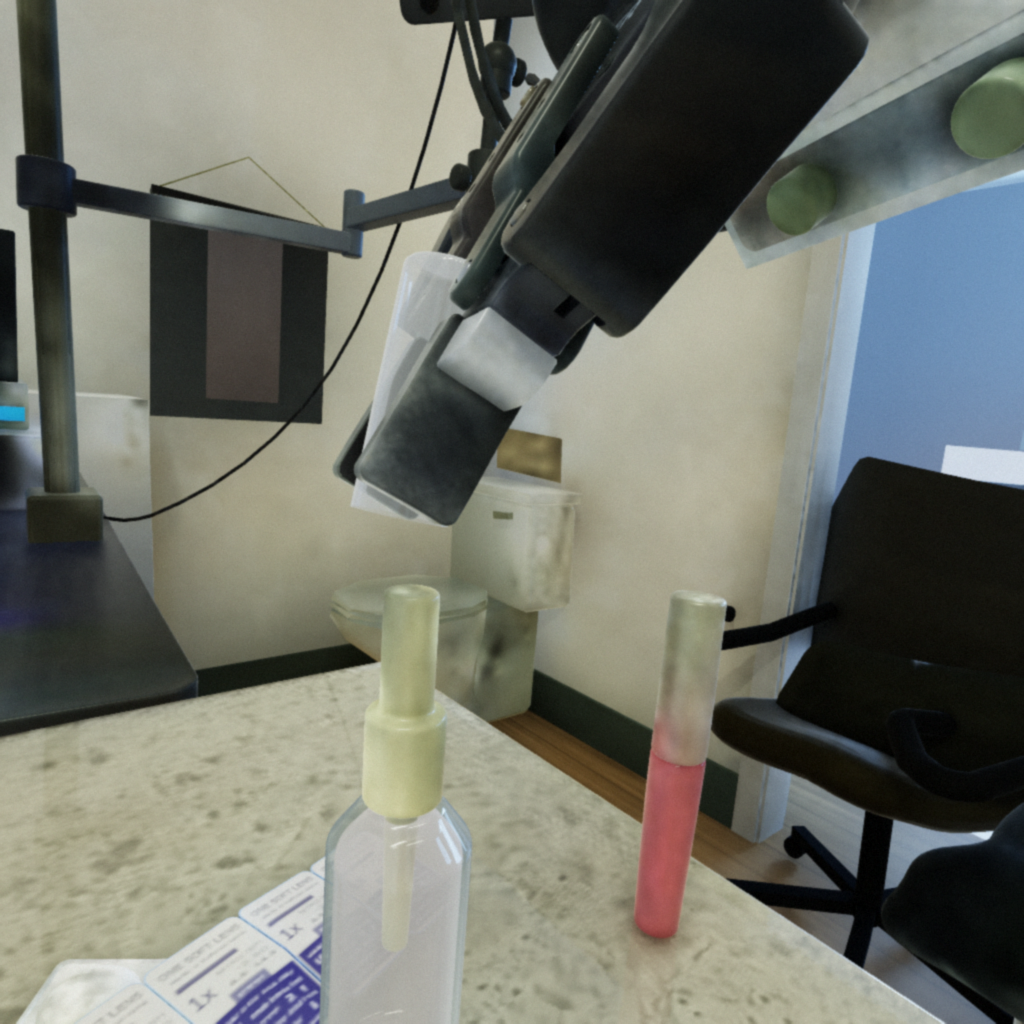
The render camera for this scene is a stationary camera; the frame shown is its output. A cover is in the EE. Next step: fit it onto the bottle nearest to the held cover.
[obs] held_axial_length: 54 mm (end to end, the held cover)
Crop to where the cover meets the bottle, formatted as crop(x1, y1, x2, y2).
crop(290, 430, 460, 600)
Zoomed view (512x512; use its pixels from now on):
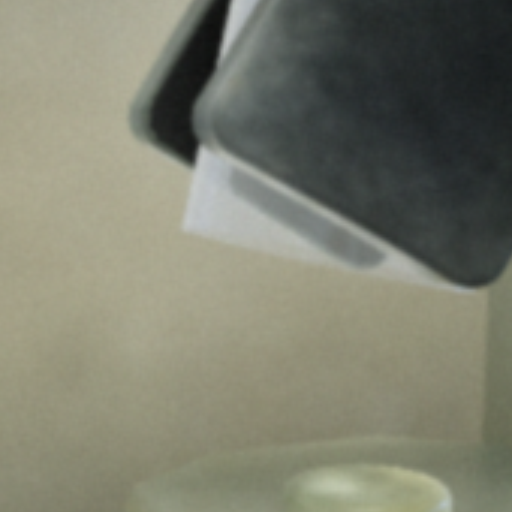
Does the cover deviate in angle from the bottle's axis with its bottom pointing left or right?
left
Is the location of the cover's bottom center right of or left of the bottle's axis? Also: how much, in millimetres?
4 mm left
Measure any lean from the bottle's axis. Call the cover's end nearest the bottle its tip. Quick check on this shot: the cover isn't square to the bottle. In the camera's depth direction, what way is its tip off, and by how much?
Toward the camera, 7°
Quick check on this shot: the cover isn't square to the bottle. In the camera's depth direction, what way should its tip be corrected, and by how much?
Away from the camera, 7°
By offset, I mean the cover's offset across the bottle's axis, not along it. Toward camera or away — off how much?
3 mm away from the camera.
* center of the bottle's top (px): (368, 483)
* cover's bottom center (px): (329, 260)
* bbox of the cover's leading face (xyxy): [182, 227, 474, 292]
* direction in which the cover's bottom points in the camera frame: [-0.22, 0.98, 0.01]
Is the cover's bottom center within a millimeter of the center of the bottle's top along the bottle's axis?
no
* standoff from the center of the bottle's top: 16 mm
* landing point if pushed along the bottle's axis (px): (317, 470)
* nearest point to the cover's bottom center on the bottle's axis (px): (380, 270)
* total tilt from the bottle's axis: 12°
